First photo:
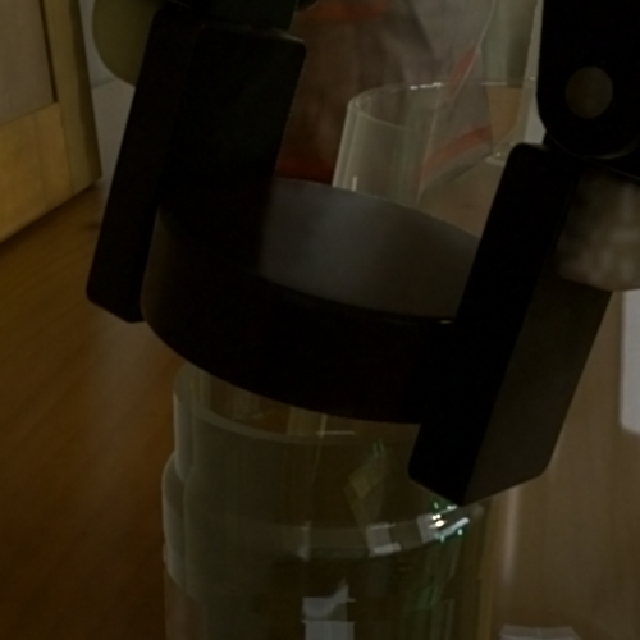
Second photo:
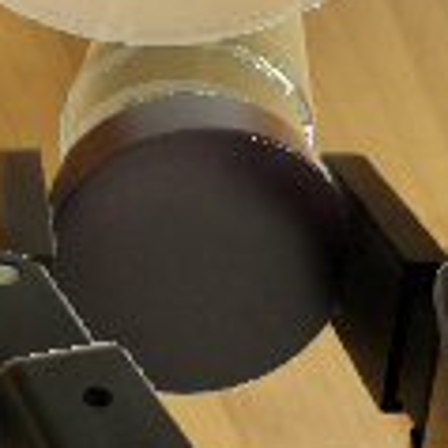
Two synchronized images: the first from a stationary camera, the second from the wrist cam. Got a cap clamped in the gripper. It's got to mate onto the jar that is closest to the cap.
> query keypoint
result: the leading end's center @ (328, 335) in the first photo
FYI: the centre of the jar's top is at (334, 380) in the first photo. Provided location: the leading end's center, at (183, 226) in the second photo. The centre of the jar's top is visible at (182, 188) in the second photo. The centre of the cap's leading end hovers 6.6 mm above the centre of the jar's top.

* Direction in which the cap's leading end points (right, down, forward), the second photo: [-0.03, -0.42, 0.91]
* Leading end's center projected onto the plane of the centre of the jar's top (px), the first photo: (327, 387)

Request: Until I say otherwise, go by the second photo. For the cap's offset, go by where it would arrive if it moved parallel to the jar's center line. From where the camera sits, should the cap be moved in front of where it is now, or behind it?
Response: in front

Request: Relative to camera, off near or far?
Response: Far

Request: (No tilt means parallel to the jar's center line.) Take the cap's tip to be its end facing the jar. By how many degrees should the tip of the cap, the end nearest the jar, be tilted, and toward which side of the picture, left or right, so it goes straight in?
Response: 11.4° to the right

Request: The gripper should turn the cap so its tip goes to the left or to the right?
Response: So the tip goes to the right.
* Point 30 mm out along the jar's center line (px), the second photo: (173, 318)
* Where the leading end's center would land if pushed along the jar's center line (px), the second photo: (185, 201)
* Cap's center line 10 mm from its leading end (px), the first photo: (347, 256)

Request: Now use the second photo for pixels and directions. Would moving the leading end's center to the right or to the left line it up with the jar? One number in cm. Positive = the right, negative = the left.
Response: -0.06

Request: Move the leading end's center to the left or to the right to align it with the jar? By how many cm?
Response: 0.06 cm left
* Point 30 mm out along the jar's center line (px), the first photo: (338, 133)
